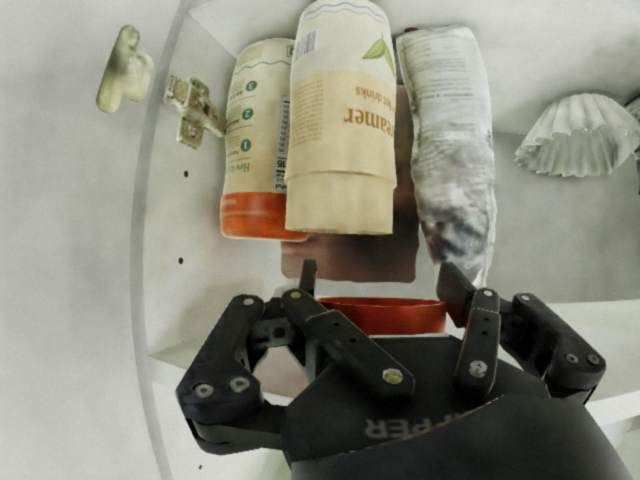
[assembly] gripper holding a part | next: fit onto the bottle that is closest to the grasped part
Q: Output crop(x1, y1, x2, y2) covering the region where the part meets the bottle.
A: crop(190, 100, 550, 460)
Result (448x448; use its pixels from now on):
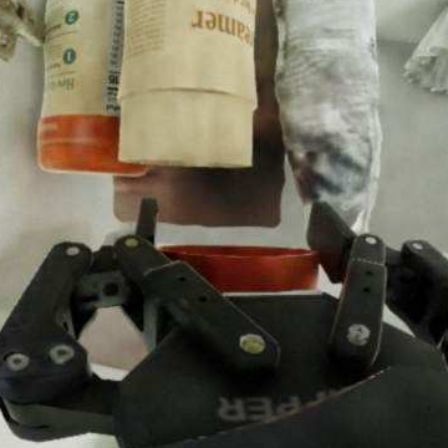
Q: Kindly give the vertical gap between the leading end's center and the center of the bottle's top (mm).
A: 38.6 mm
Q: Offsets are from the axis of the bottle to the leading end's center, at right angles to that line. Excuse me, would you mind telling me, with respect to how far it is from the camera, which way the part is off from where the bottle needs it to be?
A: Too near the camera
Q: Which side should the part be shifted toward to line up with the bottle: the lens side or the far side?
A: the far side
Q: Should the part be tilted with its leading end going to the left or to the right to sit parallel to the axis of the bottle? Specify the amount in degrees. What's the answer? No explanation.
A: right, 0.8°
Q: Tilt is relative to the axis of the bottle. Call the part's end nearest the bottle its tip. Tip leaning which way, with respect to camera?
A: Away from the camera.
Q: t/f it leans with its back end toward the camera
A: true
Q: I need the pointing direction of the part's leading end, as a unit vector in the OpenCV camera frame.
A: [0.04, -0.99, 0.14]
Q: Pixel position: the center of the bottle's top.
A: (185, 164)
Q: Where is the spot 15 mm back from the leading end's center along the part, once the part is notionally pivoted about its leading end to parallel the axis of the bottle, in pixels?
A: (235, 281)
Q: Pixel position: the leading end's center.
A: (237, 249)
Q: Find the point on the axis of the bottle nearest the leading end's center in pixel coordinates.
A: (182, 238)
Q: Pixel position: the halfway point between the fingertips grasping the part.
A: (233, 212)
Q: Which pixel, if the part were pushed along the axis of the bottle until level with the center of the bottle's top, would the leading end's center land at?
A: (241, 163)
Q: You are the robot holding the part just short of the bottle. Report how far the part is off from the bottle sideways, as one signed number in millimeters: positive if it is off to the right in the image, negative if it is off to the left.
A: +26.6 mm
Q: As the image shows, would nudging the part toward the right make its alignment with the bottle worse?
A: Yes
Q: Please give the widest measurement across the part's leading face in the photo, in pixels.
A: 164 px
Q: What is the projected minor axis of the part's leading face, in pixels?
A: 11 px
